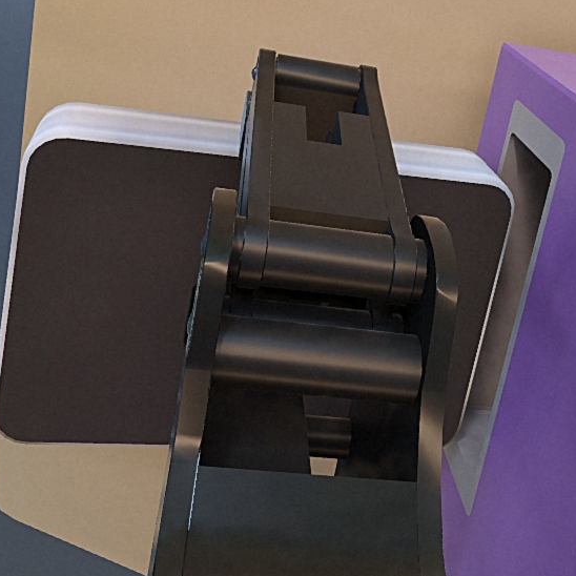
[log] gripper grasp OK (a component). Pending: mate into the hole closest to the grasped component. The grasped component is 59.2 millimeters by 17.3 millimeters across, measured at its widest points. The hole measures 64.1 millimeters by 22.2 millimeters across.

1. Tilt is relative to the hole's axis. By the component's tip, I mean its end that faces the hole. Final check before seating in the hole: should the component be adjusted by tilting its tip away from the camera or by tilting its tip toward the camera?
It should be adjusted by tilting its tip 2° toward the camera.
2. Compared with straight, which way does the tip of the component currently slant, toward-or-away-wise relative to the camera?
Away from the camera
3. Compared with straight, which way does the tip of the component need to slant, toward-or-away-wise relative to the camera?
Toward the camera
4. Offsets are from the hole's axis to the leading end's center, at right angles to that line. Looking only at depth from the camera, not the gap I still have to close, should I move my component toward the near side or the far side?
Toward the near side.
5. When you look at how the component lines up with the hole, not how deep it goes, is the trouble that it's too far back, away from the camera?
Yes
